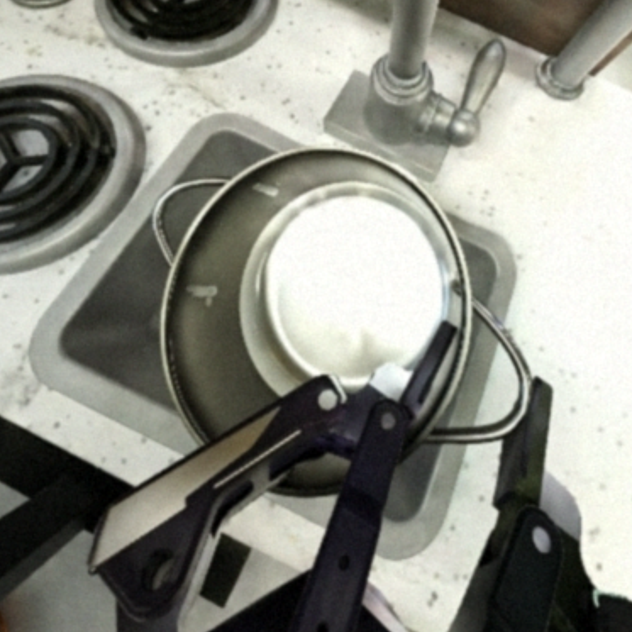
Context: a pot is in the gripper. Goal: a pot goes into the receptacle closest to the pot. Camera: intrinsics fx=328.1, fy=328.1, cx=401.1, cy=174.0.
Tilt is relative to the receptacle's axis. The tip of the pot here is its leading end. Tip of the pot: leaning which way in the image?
Right
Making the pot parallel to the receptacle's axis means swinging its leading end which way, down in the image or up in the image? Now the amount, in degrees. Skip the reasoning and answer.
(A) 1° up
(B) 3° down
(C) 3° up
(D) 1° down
B
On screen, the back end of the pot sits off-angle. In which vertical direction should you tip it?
Up
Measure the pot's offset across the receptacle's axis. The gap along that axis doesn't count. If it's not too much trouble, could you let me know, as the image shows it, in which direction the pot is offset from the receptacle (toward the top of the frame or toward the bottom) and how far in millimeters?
Toward the top of the frame, 6.1 mm
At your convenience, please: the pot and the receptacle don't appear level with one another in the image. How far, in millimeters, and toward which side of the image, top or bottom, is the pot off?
Toward the top, 6.1 mm
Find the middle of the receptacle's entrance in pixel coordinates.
(301, 298)
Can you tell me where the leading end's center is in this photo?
(352, 288)
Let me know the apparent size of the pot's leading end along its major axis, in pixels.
191 px
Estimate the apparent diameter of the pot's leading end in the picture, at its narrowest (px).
175 px
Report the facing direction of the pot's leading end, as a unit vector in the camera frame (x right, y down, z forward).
[0.17, 0.27, 0.95]
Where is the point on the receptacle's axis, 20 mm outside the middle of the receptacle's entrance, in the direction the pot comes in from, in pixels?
(295, 299)
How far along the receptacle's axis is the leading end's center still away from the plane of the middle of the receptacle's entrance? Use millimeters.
Hard to tell from nearly end-on: probably 15 to 39 mm. A side view would settle it.
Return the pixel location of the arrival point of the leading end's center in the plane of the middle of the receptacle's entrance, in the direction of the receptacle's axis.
(353, 288)
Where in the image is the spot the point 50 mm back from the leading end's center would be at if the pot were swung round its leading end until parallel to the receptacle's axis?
(349, 287)
